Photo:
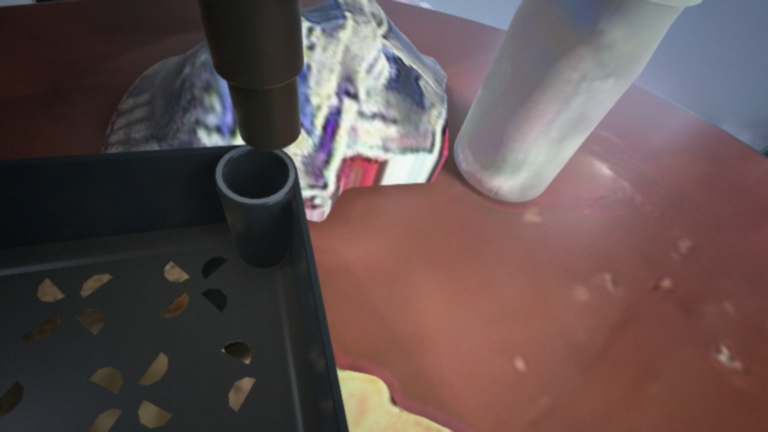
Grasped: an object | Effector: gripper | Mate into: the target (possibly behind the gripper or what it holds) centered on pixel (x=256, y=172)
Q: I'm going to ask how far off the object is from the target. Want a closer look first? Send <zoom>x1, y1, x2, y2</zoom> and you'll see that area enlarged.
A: <zoom>130, 0, 410, 280</zoom>
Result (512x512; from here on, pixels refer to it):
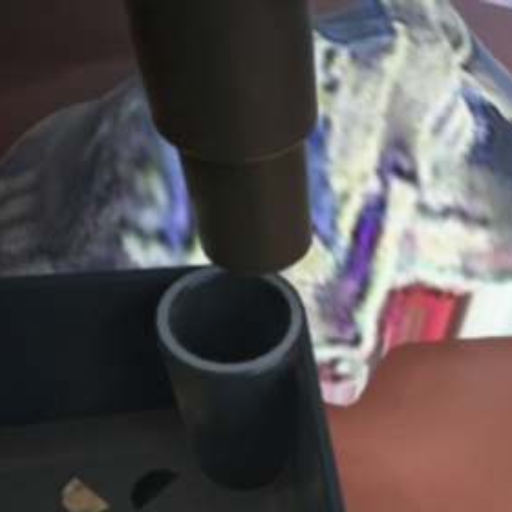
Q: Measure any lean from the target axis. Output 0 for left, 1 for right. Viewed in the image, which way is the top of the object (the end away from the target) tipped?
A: 0
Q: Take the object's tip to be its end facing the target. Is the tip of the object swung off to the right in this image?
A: Yes.
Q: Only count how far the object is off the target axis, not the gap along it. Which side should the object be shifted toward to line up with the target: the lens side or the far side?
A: the lens side
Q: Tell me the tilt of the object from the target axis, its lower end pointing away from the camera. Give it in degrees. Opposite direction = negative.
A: -5
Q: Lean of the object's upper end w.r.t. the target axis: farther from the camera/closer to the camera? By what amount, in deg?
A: farther, 5°
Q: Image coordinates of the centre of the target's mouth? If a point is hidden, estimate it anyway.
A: (231, 315)
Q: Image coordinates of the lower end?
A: (258, 240)
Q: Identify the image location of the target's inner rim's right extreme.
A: (289, 312)
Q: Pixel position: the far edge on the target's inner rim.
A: (227, 273)
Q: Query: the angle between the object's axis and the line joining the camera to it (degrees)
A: 49°
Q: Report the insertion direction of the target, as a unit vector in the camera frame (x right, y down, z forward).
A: [-0.19, 0.54, 0.82]
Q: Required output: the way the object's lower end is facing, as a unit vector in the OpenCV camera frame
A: [-0.10, 0.60, 0.79]
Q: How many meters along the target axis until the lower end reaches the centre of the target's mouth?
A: 0.006 m
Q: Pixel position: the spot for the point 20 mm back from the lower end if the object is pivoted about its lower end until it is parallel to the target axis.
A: (249, 99)
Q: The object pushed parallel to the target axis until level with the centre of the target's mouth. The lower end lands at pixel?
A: (259, 272)
